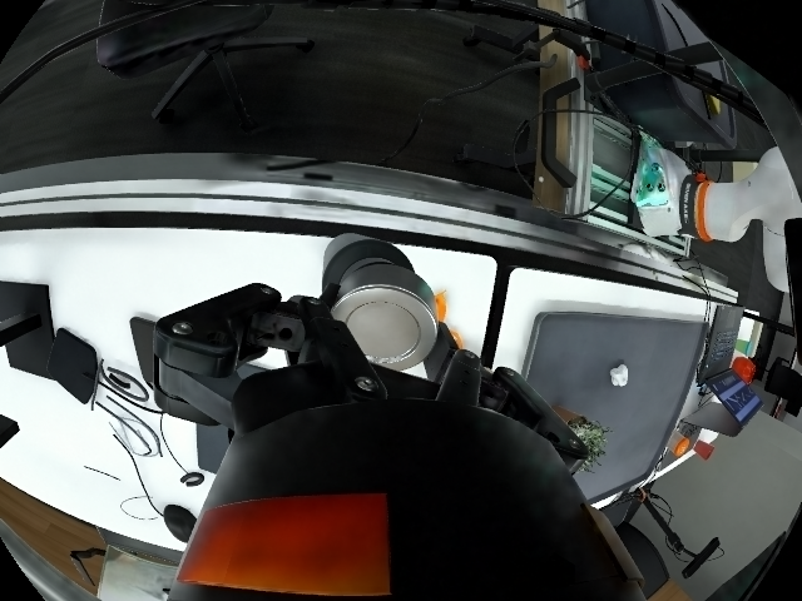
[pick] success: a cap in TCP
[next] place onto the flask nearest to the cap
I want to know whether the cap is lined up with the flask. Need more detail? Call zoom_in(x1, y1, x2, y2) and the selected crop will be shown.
zoom_in(300, 230, 450, 380)
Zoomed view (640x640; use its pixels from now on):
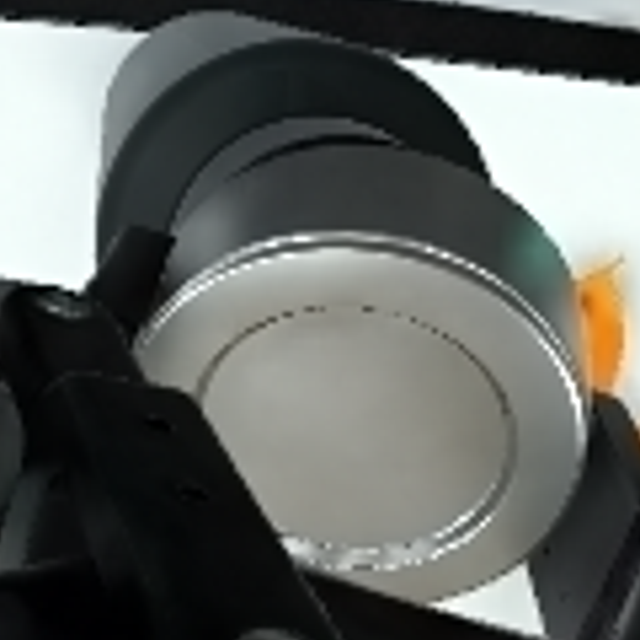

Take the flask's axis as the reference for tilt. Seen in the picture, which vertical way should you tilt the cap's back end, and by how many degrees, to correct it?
Up, 19.7°

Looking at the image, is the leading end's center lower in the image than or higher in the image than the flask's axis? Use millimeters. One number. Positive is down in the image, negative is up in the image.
-0.3

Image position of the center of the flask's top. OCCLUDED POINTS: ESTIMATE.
(340, 302)

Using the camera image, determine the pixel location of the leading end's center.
(366, 339)

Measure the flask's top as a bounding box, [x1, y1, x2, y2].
[172, 133, 502, 463]

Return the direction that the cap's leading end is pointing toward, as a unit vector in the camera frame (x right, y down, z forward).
[0.04, -0.54, 0.84]

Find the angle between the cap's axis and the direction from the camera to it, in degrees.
35.0

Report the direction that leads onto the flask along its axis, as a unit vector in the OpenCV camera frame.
[-0.23, -0.22, 0.95]

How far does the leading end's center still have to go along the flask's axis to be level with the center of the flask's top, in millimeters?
Unclear at this size: about 10 to 30 mm. A closer look would settle it.

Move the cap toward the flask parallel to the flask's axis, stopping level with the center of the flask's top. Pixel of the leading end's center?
(338, 301)
